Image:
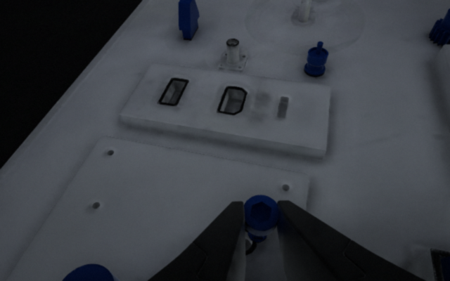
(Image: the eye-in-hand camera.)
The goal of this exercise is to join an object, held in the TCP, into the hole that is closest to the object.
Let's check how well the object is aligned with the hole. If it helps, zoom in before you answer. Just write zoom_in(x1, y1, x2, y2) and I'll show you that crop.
zoom_in(220, 160, 320, 260)
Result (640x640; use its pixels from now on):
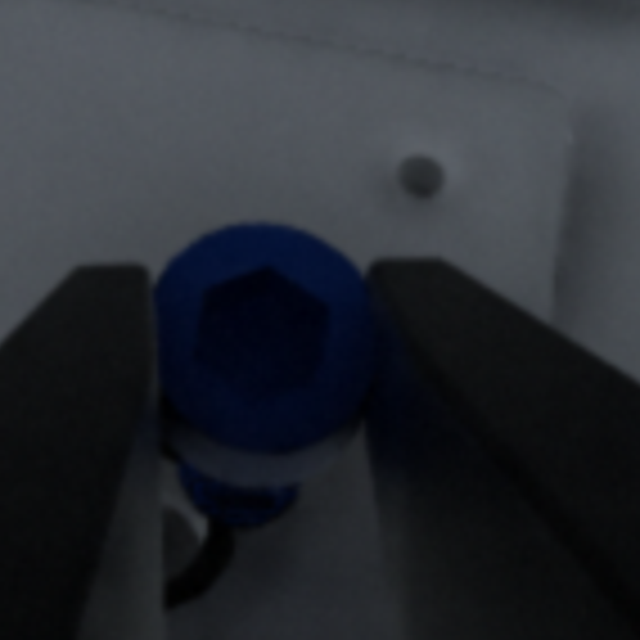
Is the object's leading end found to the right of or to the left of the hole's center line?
Right
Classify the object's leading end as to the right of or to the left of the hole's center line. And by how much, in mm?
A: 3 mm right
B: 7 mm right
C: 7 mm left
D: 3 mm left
B
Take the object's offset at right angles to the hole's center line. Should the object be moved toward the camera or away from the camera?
toward the camera
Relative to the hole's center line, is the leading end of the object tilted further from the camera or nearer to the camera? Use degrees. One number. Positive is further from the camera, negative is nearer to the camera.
8
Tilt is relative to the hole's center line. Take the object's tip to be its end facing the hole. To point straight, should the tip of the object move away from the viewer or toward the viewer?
toward
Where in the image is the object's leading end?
(240, 467)
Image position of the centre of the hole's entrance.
(135, 515)
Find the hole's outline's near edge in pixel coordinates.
(130, 588)
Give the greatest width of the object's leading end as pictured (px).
129
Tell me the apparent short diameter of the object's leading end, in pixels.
121
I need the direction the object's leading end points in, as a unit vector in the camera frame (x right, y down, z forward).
[0.05, 0.51, 0.86]
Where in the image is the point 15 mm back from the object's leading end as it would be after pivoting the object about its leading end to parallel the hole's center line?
(249, 365)
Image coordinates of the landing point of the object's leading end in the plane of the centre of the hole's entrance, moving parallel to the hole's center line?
(238, 482)
